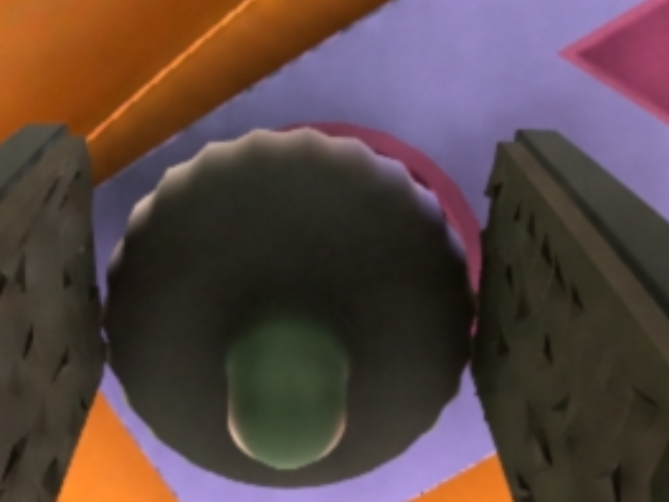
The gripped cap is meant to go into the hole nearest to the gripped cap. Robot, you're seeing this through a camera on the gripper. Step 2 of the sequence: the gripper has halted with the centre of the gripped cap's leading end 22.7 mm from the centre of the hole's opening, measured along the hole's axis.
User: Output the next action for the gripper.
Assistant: Tilt the gripped cap's rear end 11.3° up in the image, pivoting on its leading end. Shift the gripped cap 4 mm right and 5 mm down in the image. Then guide it straight in.
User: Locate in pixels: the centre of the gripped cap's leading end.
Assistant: (289, 298)
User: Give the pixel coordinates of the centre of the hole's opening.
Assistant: (324, 291)
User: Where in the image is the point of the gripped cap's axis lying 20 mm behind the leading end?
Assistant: (286, 405)
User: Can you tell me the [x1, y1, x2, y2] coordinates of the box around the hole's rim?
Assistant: [175, 141, 472, 430]
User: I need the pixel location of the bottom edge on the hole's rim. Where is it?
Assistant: (322, 430)
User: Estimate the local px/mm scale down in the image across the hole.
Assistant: 7.6
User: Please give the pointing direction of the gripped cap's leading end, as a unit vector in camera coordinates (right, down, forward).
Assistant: [0.02, -0.39, 0.92]
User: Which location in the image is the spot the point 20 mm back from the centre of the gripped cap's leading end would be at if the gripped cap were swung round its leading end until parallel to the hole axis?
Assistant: (280, 360)
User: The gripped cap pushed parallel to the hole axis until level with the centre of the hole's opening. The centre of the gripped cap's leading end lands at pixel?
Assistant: (295, 254)
